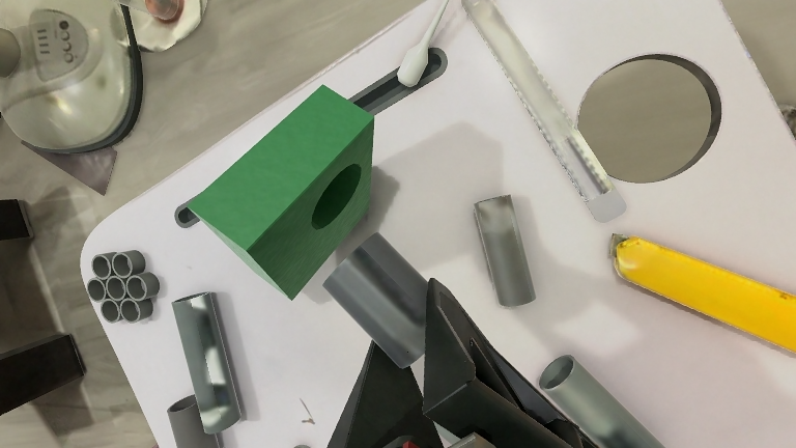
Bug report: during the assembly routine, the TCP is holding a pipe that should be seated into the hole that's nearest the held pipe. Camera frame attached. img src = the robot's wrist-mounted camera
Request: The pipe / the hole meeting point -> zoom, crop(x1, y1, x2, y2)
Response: crop(150, 90, 470, 410)
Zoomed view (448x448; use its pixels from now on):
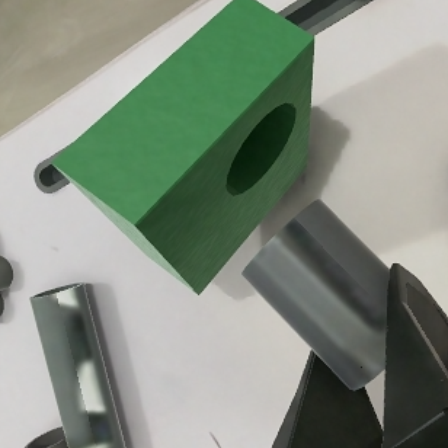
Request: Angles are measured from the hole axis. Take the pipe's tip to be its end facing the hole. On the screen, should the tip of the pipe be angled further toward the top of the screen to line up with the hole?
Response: No
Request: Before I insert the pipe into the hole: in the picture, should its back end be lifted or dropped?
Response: Lifted
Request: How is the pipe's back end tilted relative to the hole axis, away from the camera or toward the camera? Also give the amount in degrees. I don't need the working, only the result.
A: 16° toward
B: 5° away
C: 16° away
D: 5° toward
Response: B
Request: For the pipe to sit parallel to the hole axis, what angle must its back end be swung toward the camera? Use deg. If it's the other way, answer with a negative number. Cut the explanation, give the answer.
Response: 5
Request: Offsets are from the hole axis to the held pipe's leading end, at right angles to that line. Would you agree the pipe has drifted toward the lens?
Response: Yes
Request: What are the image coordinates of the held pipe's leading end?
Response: [282, 236]
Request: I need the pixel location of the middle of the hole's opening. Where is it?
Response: [262, 150]
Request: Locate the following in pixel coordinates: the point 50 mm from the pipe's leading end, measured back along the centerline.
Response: [376, 333]
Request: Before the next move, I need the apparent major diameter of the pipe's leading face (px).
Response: 110 px
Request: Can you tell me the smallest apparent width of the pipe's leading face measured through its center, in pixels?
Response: 11 px
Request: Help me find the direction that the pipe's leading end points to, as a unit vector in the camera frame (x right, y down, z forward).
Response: [-0.71, -0.70, 0.08]
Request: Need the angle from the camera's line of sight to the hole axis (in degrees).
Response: 71°
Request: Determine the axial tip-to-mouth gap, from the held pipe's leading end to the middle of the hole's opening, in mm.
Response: 32.0 mm
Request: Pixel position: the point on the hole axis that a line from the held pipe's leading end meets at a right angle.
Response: [323, 192]
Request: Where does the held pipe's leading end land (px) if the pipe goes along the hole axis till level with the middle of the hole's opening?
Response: [215, 189]
